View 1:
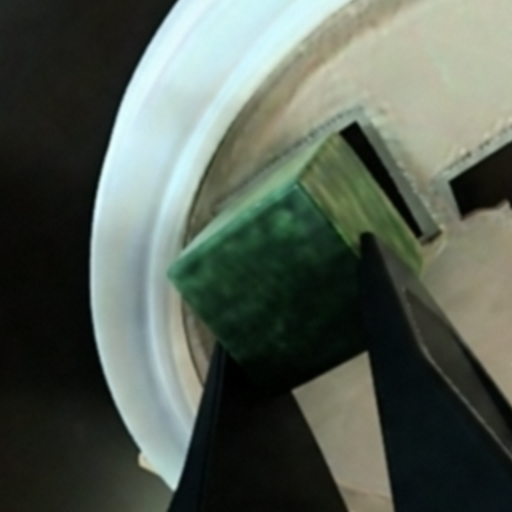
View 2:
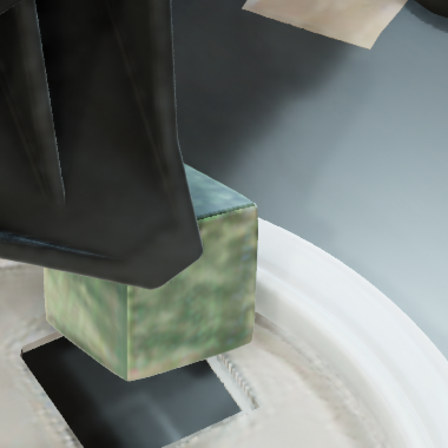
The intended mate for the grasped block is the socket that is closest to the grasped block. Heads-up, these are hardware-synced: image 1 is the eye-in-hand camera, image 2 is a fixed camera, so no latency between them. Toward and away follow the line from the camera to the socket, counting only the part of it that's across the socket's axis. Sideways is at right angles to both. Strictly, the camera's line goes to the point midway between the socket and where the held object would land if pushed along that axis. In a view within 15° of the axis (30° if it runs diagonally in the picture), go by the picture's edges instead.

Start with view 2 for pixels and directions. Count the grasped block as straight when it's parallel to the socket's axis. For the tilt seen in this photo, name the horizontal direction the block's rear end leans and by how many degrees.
Right, 2°
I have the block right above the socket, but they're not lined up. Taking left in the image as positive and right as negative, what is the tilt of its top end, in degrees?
-2°
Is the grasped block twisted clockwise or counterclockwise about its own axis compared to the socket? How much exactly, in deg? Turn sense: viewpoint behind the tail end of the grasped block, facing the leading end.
Counterclockwise, 4°
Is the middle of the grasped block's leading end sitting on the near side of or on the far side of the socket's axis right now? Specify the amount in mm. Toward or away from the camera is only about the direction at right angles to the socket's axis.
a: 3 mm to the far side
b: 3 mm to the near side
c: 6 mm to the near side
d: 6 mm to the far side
a
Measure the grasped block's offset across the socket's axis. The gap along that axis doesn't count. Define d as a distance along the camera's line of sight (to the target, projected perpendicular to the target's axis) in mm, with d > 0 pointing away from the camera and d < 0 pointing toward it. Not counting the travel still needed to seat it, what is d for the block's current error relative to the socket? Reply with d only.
3
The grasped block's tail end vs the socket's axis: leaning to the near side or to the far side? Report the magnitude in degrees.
Far side, 22°
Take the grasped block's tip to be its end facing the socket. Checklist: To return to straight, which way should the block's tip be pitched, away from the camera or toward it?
The tip should be pitched 22° away from the camera.
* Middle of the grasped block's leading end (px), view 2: [148, 334]
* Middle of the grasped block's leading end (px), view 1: [321, 231]
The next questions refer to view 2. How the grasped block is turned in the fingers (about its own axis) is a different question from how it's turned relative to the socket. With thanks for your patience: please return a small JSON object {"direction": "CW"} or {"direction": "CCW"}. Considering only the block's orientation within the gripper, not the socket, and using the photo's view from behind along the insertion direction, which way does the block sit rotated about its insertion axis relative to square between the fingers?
{"direction": "CW"}
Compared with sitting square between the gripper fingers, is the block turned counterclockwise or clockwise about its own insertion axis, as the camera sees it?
Clockwise
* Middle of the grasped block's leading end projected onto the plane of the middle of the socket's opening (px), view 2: [149, 365]
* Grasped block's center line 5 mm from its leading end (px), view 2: [148, 311]
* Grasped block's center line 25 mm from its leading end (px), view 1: [289, 288]
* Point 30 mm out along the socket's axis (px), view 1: [360, 288]
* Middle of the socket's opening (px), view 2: [137, 376]
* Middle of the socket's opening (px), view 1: [328, 223]
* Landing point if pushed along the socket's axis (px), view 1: [314, 215]
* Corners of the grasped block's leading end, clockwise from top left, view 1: [219, 212], [337, 125], [429, 252], [308, 323]
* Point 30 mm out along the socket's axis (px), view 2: [133, 271]
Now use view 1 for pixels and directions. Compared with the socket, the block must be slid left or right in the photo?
Right
